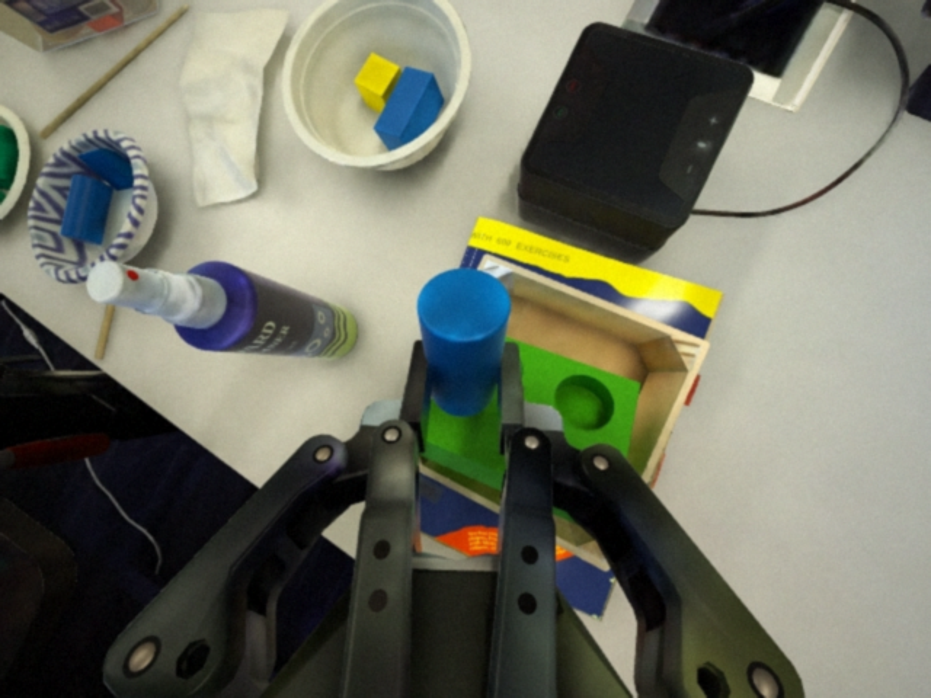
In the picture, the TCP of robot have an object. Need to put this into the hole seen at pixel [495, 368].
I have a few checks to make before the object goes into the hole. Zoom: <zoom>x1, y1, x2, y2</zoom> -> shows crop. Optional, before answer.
<zoom>300, 290, 630, 620</zoom>
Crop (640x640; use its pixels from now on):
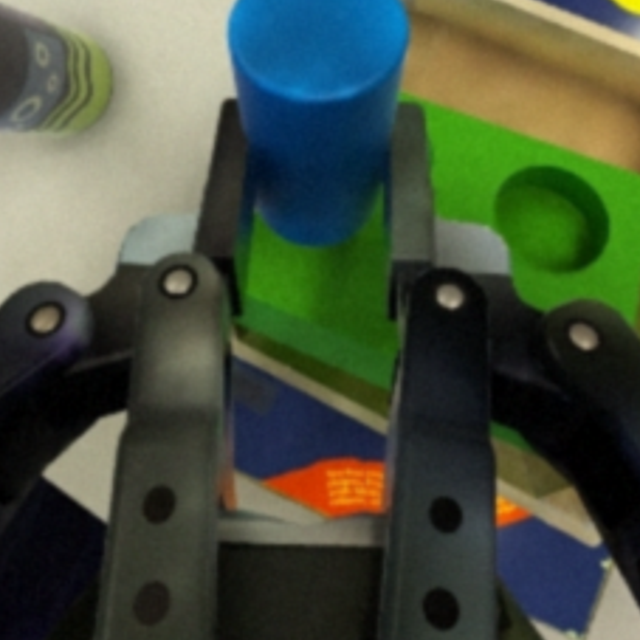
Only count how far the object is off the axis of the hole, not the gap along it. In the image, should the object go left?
No
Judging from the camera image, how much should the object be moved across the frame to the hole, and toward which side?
15.0 mm toward the right
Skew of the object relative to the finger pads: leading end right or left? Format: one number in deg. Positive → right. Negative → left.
0
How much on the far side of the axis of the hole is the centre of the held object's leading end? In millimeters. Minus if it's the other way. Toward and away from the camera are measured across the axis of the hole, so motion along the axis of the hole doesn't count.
-22.6
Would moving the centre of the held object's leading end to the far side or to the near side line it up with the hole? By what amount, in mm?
Far side, 22.6 mm
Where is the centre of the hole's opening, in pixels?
(379,153)
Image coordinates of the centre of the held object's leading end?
(316,188)
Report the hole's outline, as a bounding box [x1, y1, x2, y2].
[325, 107, 434, 203]
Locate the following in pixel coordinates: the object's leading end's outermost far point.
(322,133)
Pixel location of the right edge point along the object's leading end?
(380,193)
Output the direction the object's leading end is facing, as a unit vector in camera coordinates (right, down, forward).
[-0.01, 0.53, 0.85]
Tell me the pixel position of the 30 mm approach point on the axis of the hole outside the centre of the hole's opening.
(388,93)
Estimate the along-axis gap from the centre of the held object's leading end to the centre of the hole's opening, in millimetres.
22.1 mm
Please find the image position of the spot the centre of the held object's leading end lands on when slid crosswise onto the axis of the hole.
(385,110)
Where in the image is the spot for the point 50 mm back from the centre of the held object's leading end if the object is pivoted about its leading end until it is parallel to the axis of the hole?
(314,60)
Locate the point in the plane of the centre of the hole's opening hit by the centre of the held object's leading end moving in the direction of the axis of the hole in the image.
(317,225)
